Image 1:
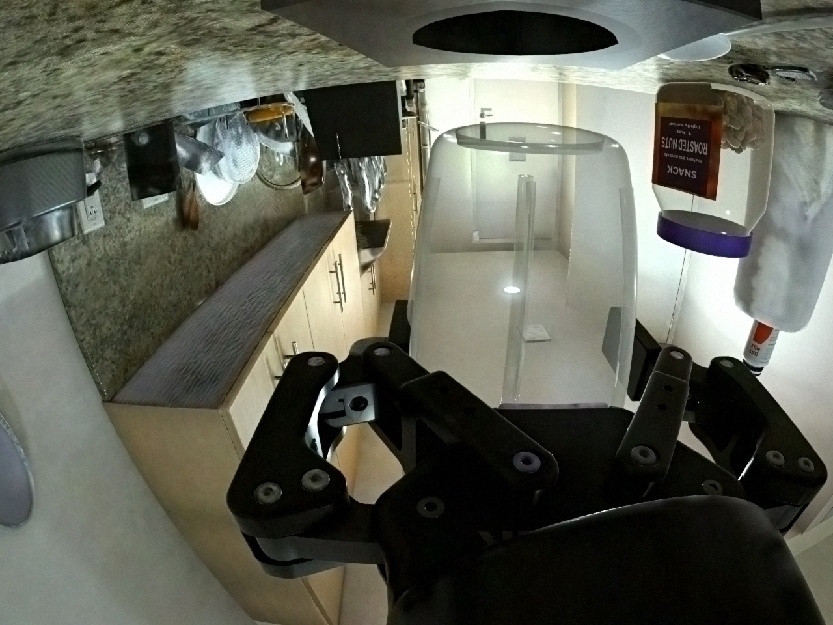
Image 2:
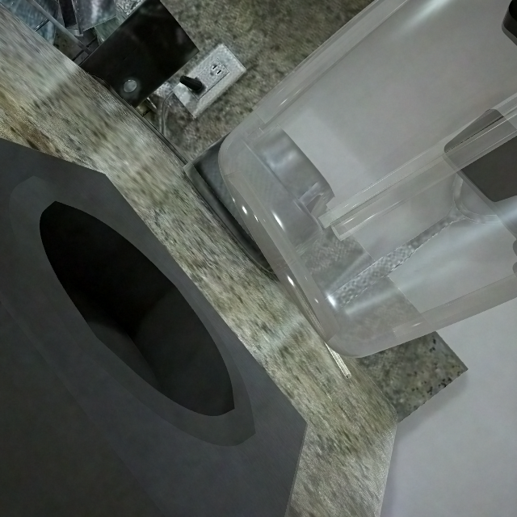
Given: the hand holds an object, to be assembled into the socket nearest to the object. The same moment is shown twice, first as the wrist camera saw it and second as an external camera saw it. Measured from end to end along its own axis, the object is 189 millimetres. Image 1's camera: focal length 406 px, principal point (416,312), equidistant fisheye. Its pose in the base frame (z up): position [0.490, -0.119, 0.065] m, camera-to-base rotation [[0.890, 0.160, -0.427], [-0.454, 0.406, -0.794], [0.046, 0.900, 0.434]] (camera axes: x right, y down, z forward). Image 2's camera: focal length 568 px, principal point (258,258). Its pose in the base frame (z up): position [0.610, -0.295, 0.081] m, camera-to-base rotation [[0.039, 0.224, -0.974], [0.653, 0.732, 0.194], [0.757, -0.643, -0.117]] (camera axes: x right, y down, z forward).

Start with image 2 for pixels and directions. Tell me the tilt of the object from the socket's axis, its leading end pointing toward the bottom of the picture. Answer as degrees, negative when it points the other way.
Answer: -9
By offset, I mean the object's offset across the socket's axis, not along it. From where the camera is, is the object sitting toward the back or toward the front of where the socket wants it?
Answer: front
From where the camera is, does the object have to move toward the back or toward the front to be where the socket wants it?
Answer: back
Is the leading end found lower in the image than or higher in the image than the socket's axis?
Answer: Lower
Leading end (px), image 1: (530,134)
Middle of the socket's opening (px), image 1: (514,38)
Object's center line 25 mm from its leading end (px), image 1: (528,205)
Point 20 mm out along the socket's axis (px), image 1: (516,88)
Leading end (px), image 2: (275,257)
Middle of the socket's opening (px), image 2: (145,305)
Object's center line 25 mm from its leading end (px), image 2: (355,208)
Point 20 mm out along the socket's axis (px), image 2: (197,260)
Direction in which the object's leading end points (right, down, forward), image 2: [-0.84, 0.52, 0.11]
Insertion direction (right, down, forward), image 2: [-0.76, 0.64, 0.12]
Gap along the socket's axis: 37.9 mm
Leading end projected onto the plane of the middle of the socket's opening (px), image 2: (172,345)
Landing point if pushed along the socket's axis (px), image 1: (527,30)
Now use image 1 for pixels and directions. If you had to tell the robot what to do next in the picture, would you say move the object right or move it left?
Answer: I'd say move it left.
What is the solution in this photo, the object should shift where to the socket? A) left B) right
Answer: A
